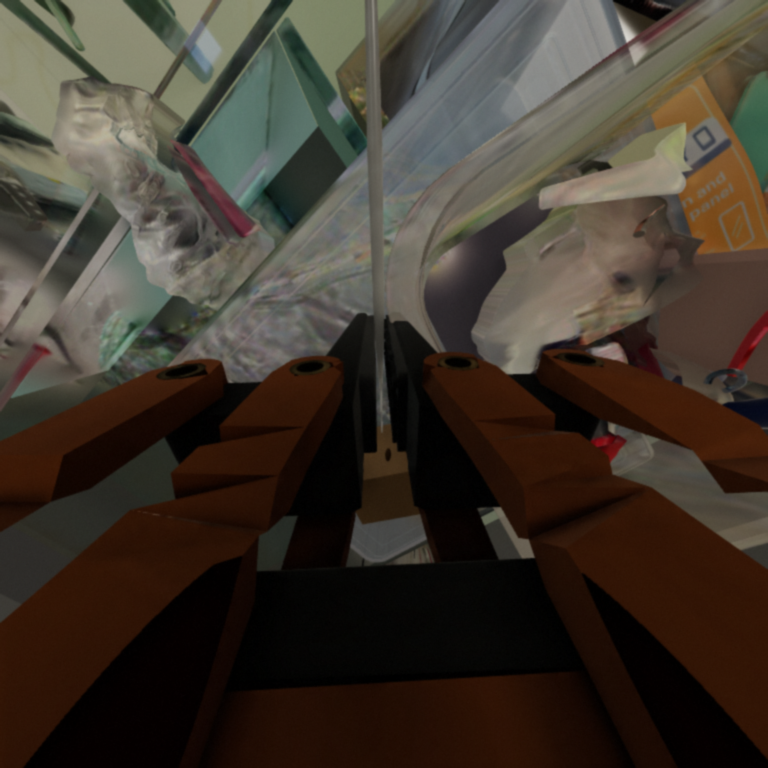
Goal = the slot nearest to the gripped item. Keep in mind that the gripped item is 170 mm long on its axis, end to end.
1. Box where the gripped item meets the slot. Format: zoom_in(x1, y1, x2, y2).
zoom_in(330, 380, 440, 490)
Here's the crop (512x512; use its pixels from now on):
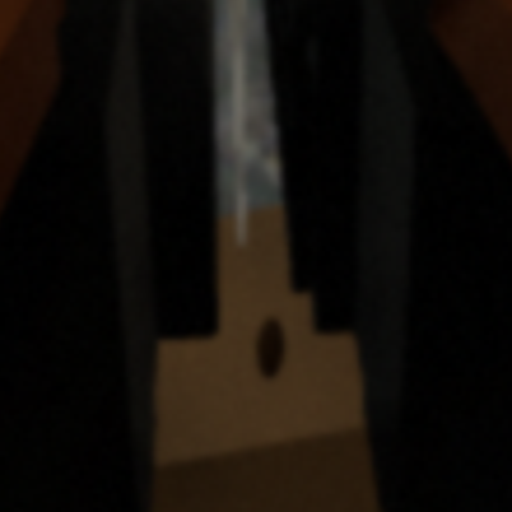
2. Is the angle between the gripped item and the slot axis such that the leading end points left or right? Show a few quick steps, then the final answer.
Leading end at (242, 248)
30 mm back along its center line: (237, 44)
If it were straight, that would be at (176, 48)
The difference has a component of 58.1 px right
At about 9.64 px/mm, that's 58.1 / 9.64 = 6.0 mm
Its back end leans asin(6.0 / 30) = 12° that way, so its leading end points left
Answer: Left
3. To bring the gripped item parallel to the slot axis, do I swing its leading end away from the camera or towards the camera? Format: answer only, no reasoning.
Towards
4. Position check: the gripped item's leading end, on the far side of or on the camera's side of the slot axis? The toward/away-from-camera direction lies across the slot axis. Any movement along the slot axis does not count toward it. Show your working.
Leading end at (242, 248), slot at (270, 347)
Gap along the axis ≈ 15.2 mm
Pushed straight in, it lands at (269, 332)
Its miss has a component of 14.5 px away from the camera
Scale that way ≈ 6.21 px/mm
Offset = 14.5 / 6.21 = 2.3 mm
Answer: Far side
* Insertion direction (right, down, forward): [0.22, 0.81, 0.55]
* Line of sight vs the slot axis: 41°
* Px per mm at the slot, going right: 8.1
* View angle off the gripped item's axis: 44°
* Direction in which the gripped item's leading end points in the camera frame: [0.01, 0.82, 0.57]
